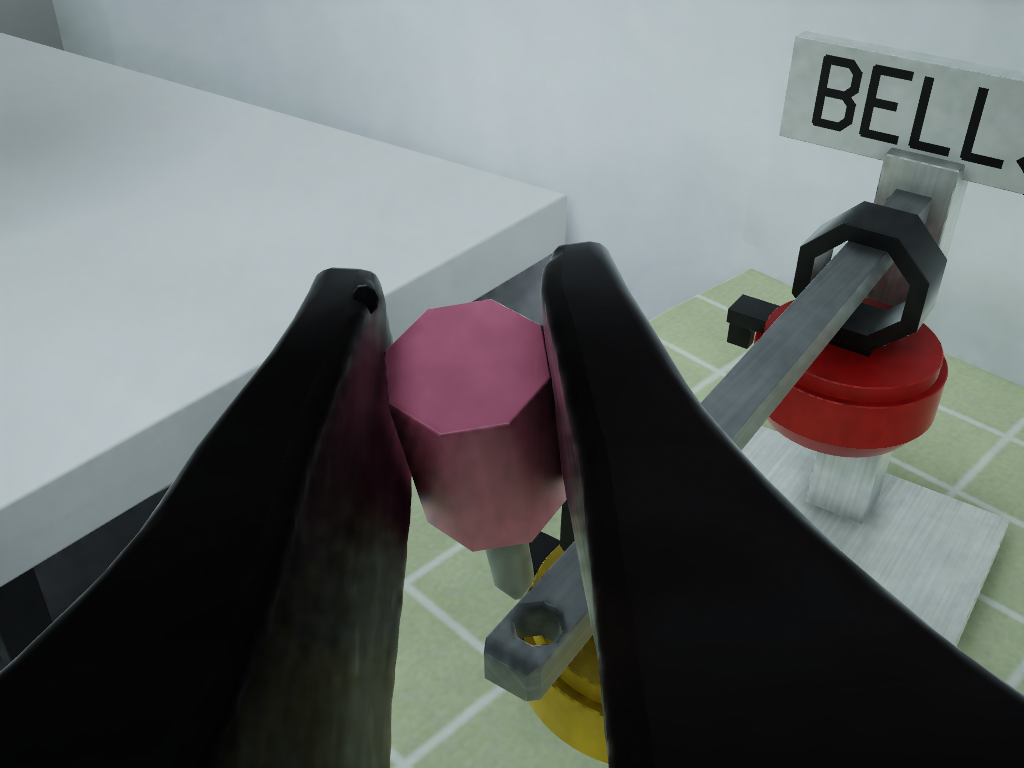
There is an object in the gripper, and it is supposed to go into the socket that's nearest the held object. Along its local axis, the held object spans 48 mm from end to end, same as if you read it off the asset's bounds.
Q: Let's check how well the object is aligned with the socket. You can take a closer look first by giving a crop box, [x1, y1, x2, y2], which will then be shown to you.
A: [300, 358, 710, 768]
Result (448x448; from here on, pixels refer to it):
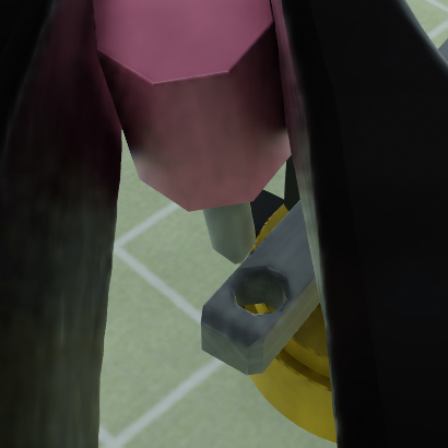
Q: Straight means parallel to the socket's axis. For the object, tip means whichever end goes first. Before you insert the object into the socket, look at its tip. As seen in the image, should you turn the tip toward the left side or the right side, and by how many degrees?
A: The left side, 6 degrees
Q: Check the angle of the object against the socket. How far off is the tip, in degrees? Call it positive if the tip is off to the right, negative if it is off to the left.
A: +6°
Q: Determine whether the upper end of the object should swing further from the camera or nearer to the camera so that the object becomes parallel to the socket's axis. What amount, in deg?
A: 18° further
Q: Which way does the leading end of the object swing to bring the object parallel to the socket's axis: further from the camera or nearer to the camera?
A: Nearer
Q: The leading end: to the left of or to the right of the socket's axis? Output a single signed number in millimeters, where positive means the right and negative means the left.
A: -2.8
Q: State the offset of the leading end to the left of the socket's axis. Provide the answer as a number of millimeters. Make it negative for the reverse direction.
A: 2.8
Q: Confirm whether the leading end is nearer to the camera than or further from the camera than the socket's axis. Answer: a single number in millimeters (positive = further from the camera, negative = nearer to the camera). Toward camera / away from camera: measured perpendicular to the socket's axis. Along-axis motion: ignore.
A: -4.3
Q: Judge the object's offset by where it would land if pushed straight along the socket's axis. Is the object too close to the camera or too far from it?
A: Too close
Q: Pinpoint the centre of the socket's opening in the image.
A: (259, 289)
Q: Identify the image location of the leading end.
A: (237, 256)
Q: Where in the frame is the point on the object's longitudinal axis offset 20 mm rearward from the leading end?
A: (218, 171)
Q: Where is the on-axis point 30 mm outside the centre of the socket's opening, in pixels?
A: (266, 103)
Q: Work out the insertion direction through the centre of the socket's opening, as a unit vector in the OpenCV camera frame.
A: [-0.01, 0.82, 0.58]
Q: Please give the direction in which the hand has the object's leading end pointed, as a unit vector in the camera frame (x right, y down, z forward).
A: [0.10, 0.60, 0.80]
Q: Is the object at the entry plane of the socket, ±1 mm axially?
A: No
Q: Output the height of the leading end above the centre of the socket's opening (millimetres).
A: 10.4
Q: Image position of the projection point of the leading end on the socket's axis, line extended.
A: (262, 230)
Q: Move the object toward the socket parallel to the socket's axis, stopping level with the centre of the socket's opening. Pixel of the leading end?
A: (236, 315)
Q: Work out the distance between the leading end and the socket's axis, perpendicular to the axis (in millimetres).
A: 5.1
